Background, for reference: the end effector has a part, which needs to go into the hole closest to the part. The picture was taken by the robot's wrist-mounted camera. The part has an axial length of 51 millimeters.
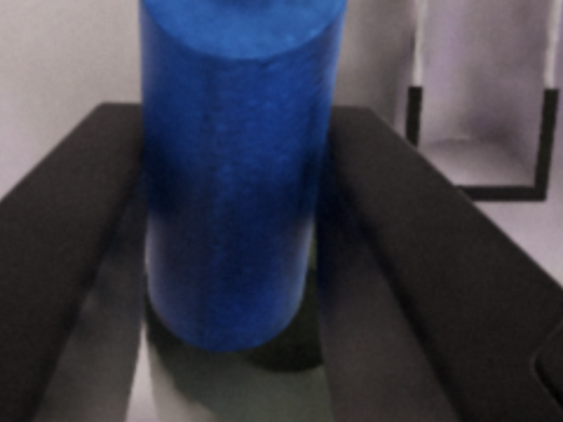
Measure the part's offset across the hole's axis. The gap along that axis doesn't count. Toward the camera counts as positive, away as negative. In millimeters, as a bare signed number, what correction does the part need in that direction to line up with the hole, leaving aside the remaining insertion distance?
-0.9

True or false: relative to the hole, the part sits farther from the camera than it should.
False

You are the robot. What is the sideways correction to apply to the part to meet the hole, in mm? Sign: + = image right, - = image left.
+5.7 mm

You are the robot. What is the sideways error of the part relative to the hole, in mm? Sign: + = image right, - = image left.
-5.7 mm

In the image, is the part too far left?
Yes

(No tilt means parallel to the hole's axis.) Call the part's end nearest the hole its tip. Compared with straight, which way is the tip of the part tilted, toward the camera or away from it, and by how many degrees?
Toward the camera, 6°

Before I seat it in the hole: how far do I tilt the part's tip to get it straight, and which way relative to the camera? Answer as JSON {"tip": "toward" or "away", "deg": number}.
{"tip": "away", "deg": 6}
